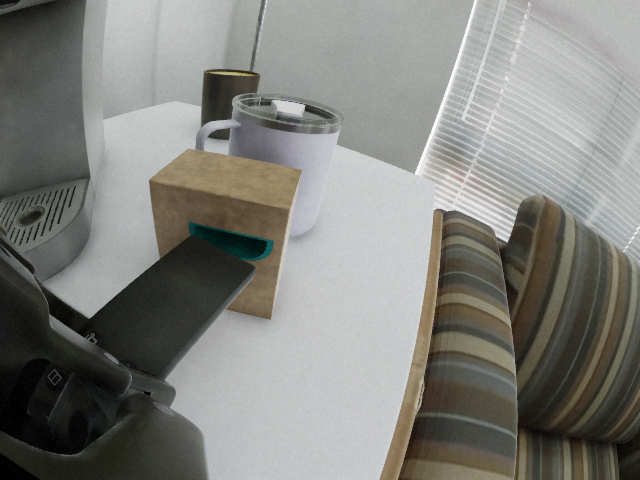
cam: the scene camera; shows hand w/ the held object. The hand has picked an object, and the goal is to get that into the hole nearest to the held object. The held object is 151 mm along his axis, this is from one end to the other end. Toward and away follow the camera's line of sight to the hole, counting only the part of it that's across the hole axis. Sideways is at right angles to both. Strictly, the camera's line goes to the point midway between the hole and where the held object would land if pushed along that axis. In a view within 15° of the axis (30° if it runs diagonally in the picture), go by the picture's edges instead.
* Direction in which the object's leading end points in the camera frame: [0.37, -0.51, 0.78]
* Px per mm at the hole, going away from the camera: 1.5
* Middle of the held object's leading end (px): (222, 259)
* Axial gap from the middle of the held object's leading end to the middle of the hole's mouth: 12.6 mm
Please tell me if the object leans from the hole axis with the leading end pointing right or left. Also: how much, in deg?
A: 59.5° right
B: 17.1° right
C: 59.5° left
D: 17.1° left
B
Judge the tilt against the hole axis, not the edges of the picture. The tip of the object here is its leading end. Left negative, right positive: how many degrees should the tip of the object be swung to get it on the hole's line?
-17.1°
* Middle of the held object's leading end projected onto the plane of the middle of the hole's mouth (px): (230, 243)
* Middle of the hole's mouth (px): (229, 244)
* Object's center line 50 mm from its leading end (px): (148, 332)
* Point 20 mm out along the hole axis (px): (216, 270)
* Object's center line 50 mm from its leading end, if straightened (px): (182, 348)
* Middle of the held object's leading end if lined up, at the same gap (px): (221, 260)
